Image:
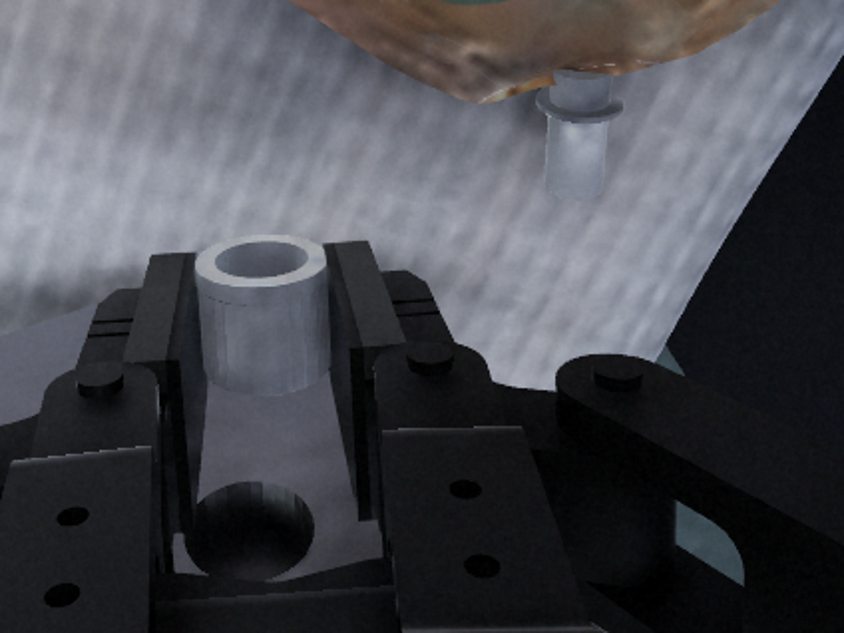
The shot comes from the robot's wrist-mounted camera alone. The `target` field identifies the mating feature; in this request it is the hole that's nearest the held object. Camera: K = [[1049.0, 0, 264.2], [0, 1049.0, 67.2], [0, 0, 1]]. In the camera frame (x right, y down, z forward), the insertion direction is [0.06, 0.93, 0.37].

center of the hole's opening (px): [249, 529]
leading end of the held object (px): [267, 365]
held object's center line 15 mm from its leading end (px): [262, 269]
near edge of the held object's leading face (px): [271, 398]
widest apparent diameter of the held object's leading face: 129 px
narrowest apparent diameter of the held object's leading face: 63 px
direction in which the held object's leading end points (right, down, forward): [0.05, 0.98, 0.21]
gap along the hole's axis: 27.2 mm
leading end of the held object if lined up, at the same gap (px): [235, 382]
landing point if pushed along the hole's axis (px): [278, 509]
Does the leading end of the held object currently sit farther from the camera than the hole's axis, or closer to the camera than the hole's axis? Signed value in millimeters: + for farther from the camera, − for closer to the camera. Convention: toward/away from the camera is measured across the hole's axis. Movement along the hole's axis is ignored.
3.3
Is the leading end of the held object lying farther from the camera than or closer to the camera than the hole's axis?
farther
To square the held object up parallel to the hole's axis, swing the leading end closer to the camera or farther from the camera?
farther
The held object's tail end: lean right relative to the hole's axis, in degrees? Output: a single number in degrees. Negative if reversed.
1.0
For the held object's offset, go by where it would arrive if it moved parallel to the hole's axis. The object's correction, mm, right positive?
-4.8 mm
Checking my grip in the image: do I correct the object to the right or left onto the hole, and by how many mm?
Left, 4.8 mm
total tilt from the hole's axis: 9.4 degrees
